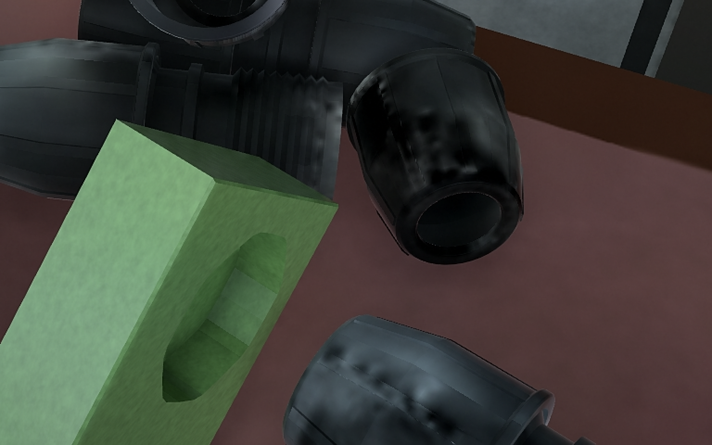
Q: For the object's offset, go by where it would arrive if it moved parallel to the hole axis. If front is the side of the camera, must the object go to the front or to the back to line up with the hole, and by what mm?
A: To the front, 25.6 mm.
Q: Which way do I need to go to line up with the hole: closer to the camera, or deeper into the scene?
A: Closer to the camera.
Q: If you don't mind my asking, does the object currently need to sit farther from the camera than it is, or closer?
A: closer
